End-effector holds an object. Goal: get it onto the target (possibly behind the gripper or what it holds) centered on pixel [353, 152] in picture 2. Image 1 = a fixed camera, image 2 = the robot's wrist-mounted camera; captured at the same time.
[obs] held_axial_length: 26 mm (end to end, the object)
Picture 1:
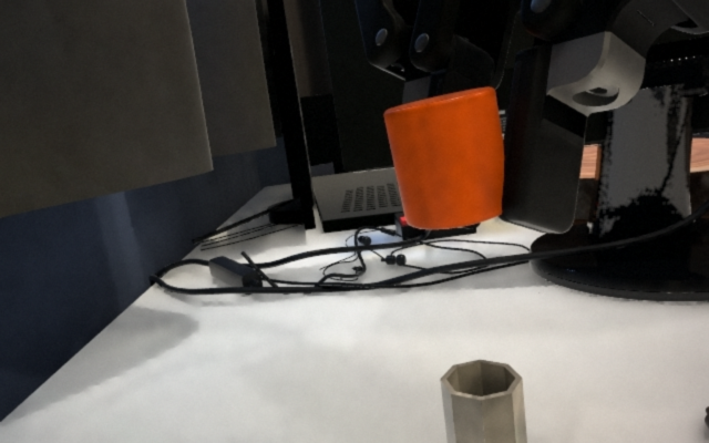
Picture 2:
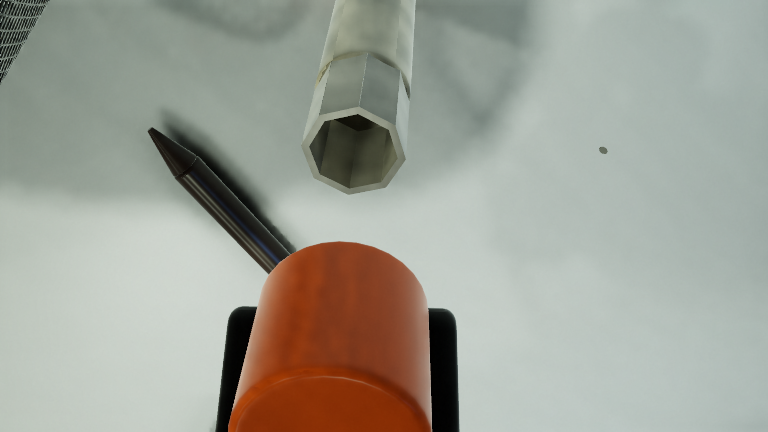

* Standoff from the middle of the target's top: 40.7 mm
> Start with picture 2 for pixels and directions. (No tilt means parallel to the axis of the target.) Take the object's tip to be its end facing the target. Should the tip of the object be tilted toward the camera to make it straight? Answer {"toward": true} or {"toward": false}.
{"toward": true}
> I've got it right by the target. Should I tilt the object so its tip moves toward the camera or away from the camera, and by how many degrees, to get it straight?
Tip toward the camera, 5°
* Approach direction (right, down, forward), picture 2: [0.06, -0.60, 0.80]
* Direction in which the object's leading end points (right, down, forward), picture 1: [0.22, 0.95, 0.23]
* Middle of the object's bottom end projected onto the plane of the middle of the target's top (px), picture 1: (474, 374)
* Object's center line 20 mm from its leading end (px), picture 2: (333, 407)
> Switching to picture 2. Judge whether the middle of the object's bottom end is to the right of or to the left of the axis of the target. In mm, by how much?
Right, 2.3 mm
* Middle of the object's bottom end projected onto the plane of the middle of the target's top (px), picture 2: (366, 155)
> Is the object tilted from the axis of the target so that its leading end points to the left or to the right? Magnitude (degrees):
Left, 1 degree
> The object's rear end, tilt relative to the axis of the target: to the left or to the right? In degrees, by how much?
Right, 1 degree
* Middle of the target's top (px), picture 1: (480, 378)
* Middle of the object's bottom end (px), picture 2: (344, 307)
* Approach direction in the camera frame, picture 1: [0.13, 0.97, 0.21]
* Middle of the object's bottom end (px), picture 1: (458, 213)
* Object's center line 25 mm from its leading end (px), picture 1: (438, 105)
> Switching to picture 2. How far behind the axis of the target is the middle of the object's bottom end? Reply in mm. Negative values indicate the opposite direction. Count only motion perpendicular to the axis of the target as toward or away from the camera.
+0.2
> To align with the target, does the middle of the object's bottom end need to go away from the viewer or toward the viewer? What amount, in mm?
Toward, 0.2 mm
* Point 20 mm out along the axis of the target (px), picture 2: (342, 218)
